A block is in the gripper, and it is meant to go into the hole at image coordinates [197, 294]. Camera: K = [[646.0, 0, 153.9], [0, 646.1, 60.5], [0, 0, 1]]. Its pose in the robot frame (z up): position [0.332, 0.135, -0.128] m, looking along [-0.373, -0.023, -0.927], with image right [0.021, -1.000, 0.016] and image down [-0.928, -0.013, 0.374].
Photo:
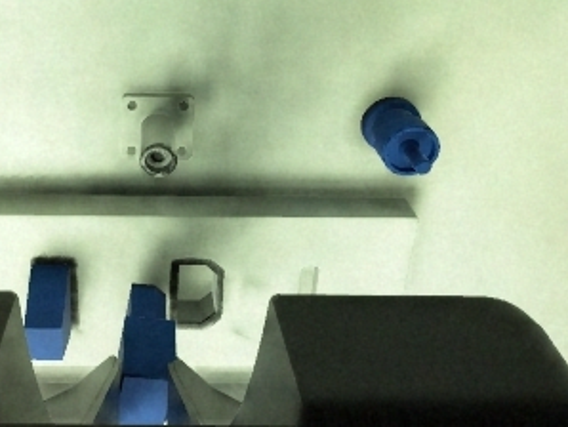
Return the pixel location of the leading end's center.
x=145, y=308
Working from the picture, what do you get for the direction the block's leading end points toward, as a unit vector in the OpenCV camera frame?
[0.00, -0.52, 0.85]
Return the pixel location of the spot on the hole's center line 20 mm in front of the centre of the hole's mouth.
x=203, y=356
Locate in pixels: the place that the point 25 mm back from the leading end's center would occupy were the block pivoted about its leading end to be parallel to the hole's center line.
x=145, y=392
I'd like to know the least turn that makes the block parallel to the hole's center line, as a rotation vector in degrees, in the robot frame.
[1, 10, 0]
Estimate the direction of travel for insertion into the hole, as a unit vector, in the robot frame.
[0.00, 0.00, -1.00]
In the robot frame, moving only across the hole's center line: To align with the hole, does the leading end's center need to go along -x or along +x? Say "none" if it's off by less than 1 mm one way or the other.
none
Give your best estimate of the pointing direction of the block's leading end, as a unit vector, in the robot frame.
[0.17, -0.02, -0.99]
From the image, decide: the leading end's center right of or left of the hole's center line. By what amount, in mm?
left, 13.5 mm
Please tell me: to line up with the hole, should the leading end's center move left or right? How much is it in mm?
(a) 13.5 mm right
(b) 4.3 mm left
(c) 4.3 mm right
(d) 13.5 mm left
a
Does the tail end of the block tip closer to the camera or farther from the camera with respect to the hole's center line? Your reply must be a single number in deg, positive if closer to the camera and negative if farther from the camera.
-10
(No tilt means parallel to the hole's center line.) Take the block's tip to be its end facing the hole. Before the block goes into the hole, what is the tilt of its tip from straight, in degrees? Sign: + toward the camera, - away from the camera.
+10°
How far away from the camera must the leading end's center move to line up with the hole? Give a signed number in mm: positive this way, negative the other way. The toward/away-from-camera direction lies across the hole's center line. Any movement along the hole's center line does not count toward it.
+0.9
